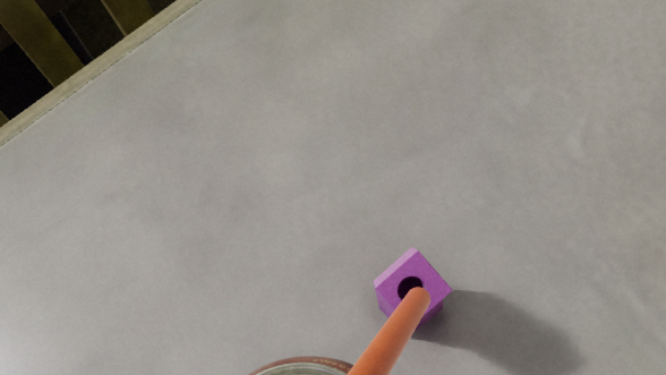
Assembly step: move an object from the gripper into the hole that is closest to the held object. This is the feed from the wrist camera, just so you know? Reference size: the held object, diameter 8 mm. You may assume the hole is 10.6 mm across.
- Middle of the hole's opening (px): [411, 290]
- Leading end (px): [418, 298]
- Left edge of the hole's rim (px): [397, 290]
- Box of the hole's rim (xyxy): [397, 276, 426, 305]
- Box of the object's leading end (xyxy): [406, 286, 430, 310]
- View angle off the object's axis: 15°
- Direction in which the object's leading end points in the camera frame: [0.22, -0.11, 0.97]

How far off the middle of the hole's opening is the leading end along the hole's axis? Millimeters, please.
Unclear when looking along the axis: about 12 to 43 mm. A look from the side would help.
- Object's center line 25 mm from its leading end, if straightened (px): [425, 307]
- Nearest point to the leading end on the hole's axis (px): [419, 299]
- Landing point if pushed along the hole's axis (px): [411, 290]

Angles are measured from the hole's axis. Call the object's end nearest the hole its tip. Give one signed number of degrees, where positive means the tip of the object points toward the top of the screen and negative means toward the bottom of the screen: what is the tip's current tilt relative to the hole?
7

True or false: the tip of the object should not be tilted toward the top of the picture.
True

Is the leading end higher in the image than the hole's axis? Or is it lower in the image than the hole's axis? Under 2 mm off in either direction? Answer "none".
none

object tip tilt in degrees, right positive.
13

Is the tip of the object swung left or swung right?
It's swung right.
